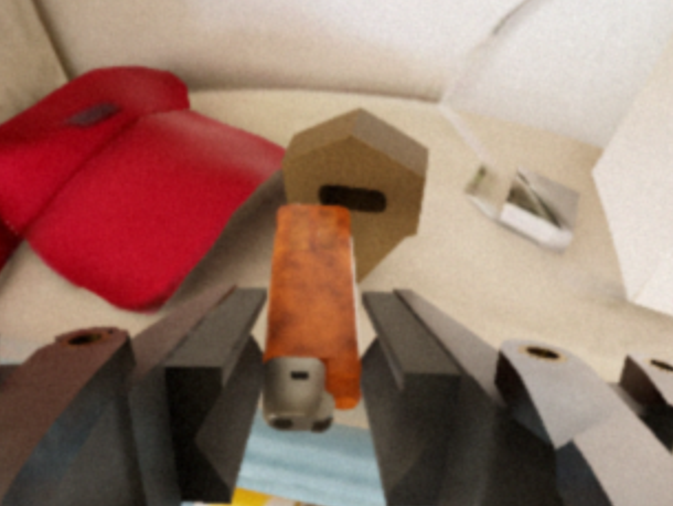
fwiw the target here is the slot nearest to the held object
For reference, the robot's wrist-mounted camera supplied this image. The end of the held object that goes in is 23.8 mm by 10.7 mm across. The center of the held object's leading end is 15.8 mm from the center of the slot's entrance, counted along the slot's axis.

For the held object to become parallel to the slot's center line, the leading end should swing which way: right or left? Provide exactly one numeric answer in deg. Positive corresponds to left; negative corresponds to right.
-10.5
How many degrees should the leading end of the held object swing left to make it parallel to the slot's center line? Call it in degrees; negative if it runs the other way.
-10.5
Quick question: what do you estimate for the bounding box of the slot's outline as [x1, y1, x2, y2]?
[318, 184, 386, 213]
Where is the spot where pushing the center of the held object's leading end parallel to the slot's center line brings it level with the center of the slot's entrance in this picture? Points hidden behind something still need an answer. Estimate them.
[323, 186]
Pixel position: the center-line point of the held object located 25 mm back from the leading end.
[312, 266]
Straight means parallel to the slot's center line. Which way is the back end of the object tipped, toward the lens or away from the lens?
Toward the lens
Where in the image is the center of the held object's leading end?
[313, 216]
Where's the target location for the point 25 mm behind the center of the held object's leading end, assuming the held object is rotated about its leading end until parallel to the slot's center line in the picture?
[295, 272]
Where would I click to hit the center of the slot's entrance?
[352, 199]
